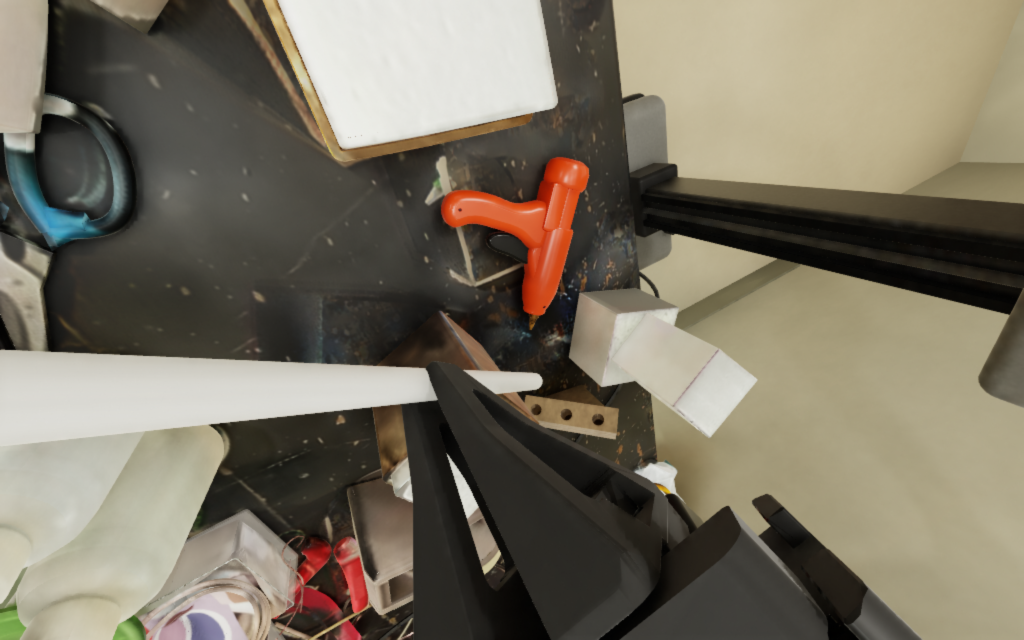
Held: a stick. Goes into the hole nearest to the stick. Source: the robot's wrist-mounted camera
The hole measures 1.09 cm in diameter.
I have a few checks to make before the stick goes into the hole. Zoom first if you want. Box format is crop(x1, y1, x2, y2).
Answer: crop(500, 340, 610, 450)
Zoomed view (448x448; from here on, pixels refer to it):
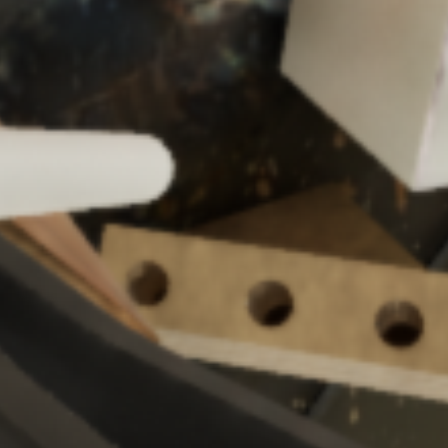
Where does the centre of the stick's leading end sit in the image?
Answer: (141, 168)
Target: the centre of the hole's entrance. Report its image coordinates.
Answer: (269, 303)
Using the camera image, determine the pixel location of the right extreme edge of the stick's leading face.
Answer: (174, 166)
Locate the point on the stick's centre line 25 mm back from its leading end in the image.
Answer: (89, 169)
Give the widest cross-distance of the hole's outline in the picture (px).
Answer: 48
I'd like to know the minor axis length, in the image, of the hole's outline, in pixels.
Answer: 46
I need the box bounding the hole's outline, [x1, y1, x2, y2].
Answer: [246, 279, 293, 327]
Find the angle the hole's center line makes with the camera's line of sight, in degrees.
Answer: 10
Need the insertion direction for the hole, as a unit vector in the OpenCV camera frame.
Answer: [0.23, 0.38, 0.89]
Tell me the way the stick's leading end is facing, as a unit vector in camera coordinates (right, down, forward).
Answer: [0.34, 0.15, 0.93]
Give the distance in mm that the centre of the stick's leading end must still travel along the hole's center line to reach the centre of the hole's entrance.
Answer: Unclear when looking along the axis: probably 134 to 172 mm. A side view would settle it.
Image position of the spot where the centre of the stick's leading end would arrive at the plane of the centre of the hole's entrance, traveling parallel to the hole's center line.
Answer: (246, 304)
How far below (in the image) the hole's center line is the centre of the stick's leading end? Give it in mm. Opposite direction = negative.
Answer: 0
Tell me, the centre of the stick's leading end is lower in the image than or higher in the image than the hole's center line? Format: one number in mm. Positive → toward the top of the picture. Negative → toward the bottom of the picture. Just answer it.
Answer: 0
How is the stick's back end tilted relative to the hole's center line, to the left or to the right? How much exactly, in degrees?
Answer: 7° left
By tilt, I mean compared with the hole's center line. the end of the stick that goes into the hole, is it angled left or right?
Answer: right
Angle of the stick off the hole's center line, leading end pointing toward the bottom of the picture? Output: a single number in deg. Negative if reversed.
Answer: -13
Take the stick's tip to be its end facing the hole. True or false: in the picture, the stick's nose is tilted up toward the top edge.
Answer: True
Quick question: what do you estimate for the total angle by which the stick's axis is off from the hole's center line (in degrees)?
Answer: 15
